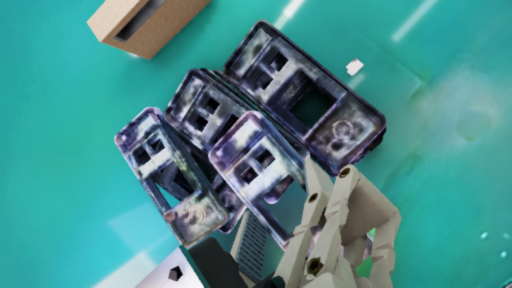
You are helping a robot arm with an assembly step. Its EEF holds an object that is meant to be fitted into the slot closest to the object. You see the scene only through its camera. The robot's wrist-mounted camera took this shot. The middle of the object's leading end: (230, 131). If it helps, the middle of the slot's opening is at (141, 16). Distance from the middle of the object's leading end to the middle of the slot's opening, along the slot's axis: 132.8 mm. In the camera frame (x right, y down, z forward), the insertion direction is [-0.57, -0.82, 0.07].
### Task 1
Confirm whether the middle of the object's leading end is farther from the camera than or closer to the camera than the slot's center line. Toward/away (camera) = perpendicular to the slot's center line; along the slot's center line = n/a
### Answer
closer
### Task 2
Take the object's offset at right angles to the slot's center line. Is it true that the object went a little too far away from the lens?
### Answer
No
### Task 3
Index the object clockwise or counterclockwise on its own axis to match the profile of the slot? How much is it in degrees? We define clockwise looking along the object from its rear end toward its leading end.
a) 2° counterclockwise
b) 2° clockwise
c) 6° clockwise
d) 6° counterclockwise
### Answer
c
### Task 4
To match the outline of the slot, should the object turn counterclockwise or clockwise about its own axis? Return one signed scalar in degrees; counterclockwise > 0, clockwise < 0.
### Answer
-6
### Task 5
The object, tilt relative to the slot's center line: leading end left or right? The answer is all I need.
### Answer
left
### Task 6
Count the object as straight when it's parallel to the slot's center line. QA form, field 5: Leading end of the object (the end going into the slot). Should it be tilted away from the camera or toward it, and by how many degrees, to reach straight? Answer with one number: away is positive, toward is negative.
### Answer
-6°
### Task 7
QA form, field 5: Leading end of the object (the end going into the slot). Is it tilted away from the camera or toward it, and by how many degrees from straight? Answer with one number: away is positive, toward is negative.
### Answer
6°
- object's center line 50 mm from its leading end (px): (271, 179)
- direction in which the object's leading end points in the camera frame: [-0.65, -0.74, 0.17]
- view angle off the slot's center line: 52°
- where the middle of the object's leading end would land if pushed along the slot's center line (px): (140, 1)
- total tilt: 8°
